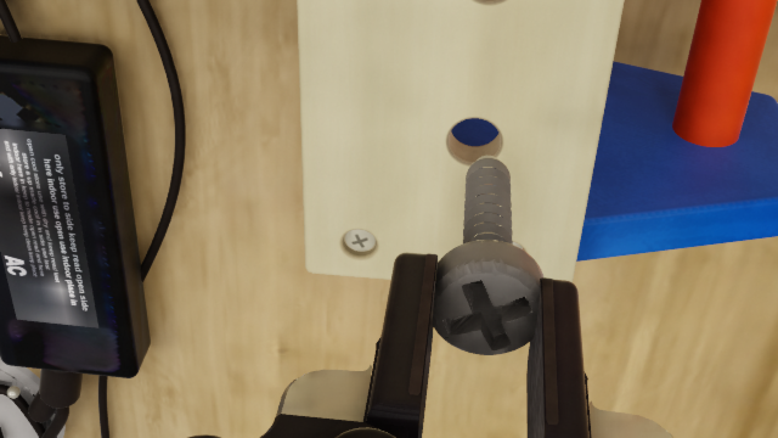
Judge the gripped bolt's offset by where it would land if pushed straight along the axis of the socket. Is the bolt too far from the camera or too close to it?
Too close to the camera, by 7 mm.

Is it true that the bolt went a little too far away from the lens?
No

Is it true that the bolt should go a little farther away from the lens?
Yes

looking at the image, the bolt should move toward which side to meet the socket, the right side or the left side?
the left side

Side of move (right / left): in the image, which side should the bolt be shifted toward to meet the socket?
Left

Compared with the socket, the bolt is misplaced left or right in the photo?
Right

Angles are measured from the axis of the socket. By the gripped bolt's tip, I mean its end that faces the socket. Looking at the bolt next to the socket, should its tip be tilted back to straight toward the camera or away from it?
Its tip should be tilted back toward the camera.
